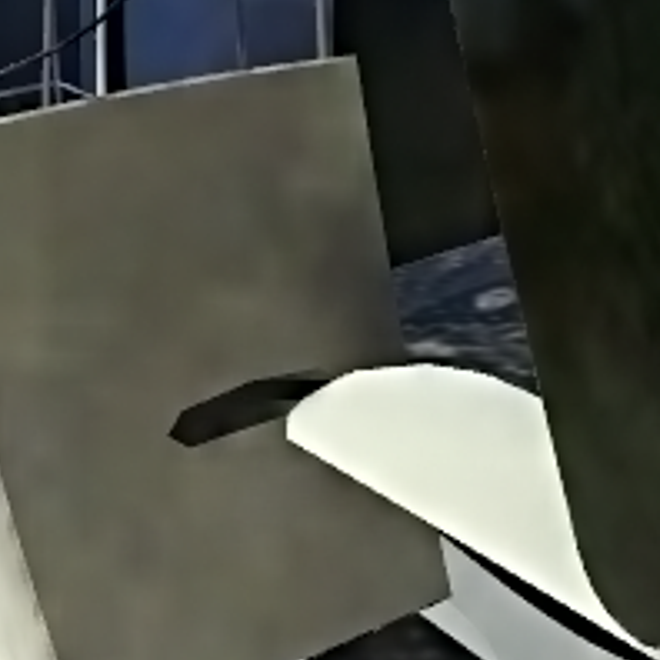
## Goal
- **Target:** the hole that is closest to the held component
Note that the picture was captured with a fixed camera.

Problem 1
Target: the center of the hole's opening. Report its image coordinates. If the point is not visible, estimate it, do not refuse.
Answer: [255, 402]
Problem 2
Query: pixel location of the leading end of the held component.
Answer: [352, 384]
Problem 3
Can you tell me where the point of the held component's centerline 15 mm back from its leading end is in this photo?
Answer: [488, 449]
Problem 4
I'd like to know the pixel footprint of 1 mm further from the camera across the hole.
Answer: 11.9
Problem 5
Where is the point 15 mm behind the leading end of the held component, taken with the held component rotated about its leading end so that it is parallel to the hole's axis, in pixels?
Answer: [502, 391]
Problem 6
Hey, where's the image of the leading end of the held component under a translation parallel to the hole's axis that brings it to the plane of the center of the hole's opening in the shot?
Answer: [214, 381]
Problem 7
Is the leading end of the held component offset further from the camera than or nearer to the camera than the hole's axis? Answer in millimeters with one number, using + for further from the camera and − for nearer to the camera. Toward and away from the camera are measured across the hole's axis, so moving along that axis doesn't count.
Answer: -3
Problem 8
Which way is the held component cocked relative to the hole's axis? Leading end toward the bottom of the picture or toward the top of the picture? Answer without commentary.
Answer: up
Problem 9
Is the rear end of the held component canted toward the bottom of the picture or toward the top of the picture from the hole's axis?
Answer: down
